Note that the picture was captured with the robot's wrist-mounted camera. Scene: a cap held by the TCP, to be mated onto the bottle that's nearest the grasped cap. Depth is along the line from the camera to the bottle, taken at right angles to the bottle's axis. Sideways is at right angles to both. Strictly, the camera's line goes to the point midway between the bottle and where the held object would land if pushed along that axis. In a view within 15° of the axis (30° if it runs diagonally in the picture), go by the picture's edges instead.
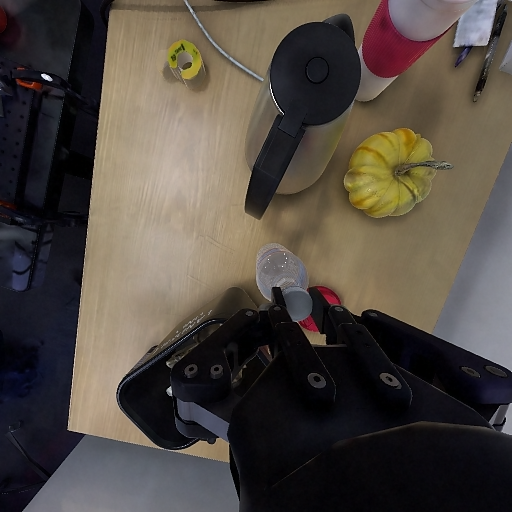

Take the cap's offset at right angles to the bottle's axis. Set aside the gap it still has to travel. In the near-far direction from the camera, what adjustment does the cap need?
Move it nearer the camera.
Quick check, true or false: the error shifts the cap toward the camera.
False
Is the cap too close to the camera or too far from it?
Too far
